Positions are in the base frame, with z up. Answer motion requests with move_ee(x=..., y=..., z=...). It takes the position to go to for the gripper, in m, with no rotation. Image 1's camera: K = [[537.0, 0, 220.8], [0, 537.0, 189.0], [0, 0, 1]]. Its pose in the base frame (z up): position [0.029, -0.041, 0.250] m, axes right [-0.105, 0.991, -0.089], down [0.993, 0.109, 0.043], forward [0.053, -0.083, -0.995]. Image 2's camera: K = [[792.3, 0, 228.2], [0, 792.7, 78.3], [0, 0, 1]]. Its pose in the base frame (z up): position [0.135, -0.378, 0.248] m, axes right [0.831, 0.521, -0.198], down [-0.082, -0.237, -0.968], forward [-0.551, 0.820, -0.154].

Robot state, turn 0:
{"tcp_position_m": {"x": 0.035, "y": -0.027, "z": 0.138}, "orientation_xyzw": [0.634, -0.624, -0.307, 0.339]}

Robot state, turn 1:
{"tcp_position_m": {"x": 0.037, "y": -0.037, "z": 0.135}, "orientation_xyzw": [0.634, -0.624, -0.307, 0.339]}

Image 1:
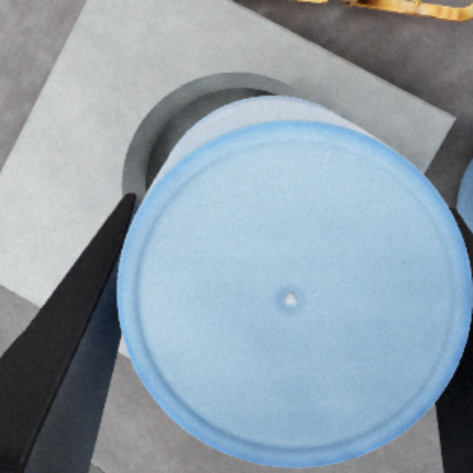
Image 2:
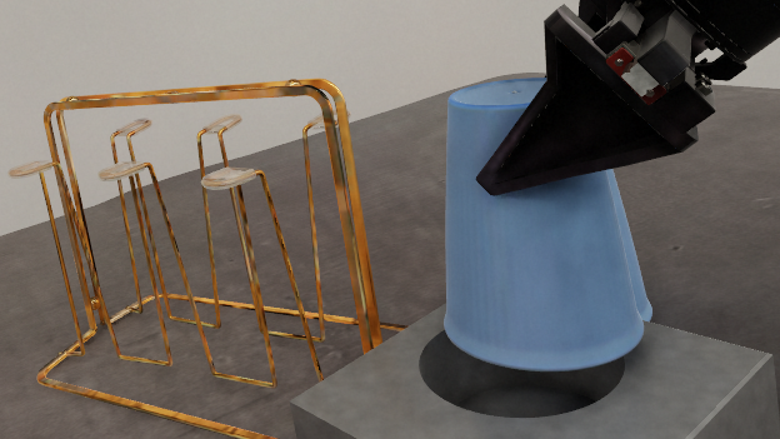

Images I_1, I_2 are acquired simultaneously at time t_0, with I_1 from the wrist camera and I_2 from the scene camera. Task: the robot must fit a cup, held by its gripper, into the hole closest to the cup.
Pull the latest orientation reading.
[0.634, -0.624, -0.307, 0.339]
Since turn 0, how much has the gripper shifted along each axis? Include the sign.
{"x": 0.002, "y": -0.010, "z": -0.003}
